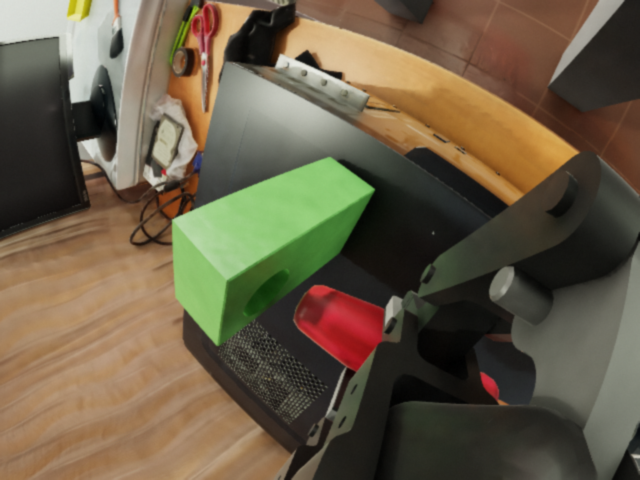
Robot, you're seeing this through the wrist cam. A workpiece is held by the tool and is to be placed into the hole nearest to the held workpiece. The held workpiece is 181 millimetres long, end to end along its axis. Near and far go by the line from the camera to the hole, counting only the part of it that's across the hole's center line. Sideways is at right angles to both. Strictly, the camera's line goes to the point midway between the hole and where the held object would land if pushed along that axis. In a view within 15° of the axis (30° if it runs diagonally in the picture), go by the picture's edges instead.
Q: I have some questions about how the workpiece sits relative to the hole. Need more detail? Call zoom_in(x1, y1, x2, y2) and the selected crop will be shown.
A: zoom_in(150, 200, 330, 380)
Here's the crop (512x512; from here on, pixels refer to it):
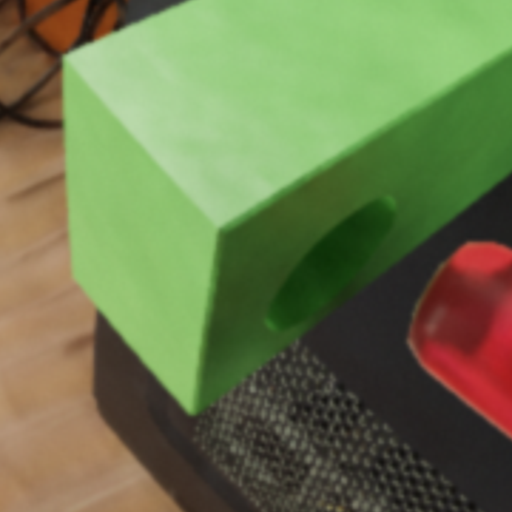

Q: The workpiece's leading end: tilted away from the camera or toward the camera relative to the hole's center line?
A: toward

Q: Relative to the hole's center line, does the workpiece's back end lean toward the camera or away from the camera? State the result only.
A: away

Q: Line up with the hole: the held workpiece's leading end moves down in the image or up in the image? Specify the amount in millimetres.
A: down, 7.6 mm

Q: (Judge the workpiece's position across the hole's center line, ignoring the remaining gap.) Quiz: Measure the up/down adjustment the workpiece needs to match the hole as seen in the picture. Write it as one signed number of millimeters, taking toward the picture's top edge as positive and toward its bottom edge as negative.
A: -7.6 mm

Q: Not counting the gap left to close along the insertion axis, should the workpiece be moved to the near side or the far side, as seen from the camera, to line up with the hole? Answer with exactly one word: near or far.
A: far

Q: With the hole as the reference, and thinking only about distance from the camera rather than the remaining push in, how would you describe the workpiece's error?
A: Closer to the camera than the target

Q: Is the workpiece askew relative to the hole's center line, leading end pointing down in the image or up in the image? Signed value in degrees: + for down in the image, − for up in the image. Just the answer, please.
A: 12

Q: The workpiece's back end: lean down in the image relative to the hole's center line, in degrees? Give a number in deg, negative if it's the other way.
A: -12

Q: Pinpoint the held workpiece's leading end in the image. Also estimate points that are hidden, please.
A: (429, 287)

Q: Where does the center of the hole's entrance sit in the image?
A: (333, 265)

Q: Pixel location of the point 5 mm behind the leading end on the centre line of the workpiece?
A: (458, 305)

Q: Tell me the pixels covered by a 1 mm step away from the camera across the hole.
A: 1.8

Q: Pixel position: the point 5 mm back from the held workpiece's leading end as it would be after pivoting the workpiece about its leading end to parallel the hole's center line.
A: (454, 310)

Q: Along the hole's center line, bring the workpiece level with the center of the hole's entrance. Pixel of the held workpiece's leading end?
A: (361, 224)
